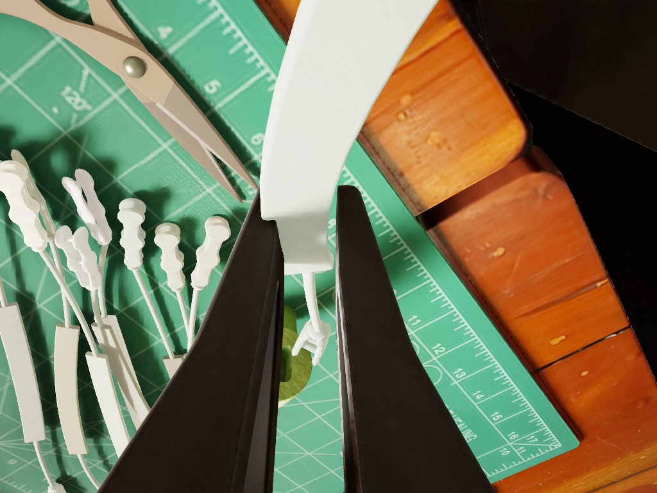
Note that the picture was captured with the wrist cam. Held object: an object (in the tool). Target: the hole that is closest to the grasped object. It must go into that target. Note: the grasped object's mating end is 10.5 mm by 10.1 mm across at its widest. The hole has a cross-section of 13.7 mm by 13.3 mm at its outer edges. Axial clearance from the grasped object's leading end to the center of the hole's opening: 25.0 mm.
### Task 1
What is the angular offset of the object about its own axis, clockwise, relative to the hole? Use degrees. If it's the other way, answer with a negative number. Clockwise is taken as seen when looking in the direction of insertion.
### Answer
22
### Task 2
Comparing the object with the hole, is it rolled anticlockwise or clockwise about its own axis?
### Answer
clockwise
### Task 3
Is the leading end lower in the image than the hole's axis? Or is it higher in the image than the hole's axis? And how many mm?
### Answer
higher, 1 mm
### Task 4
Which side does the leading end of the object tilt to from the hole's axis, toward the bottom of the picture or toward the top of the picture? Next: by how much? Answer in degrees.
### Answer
up, 1°
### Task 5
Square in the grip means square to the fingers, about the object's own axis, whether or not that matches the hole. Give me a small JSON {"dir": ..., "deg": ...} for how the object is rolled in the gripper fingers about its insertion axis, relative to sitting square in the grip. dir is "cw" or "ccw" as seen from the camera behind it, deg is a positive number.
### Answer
{"dir": "cw", "deg": 24}
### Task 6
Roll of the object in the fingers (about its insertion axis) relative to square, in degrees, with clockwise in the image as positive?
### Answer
24°
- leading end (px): (309, 348)
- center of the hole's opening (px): (274, 362)
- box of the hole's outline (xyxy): [255, 343, 293, 382]
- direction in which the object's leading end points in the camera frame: [-0.15, 0.32, 0.94]
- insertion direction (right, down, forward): [-0.17, 0.34, 0.92]
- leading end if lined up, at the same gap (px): (281, 351)
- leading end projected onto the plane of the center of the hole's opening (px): (299, 360)
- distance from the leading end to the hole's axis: 9 mm
